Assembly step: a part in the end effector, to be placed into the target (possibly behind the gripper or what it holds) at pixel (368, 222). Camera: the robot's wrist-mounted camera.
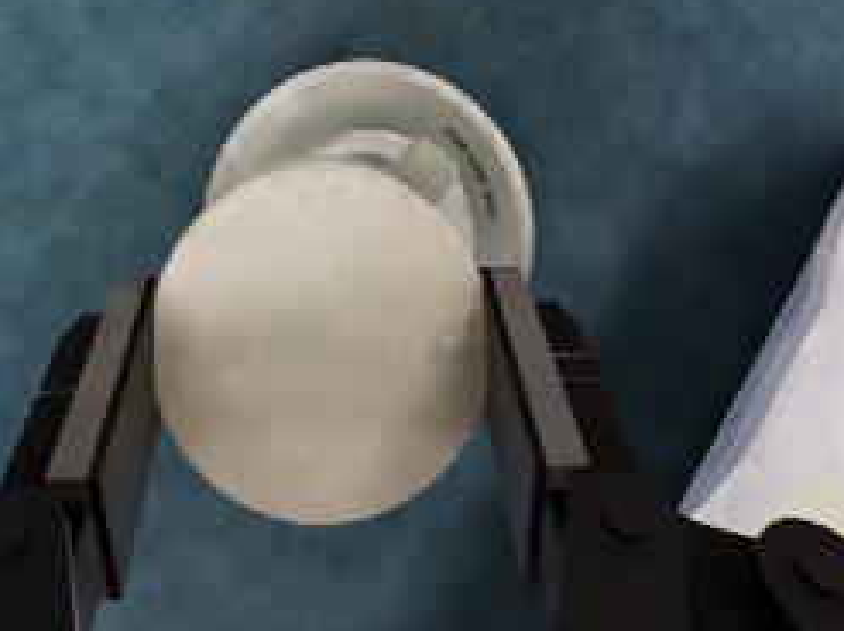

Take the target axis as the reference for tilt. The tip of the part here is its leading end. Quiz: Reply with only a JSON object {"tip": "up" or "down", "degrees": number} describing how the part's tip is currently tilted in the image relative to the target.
{"tip": "up", "degrees": 11.6}
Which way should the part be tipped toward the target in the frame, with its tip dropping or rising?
dropping
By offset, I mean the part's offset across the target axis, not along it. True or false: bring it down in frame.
False
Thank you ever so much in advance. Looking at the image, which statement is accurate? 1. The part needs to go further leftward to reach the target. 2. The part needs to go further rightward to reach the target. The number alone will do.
2
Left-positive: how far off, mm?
10.8 mm
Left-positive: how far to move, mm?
-10.8 mm
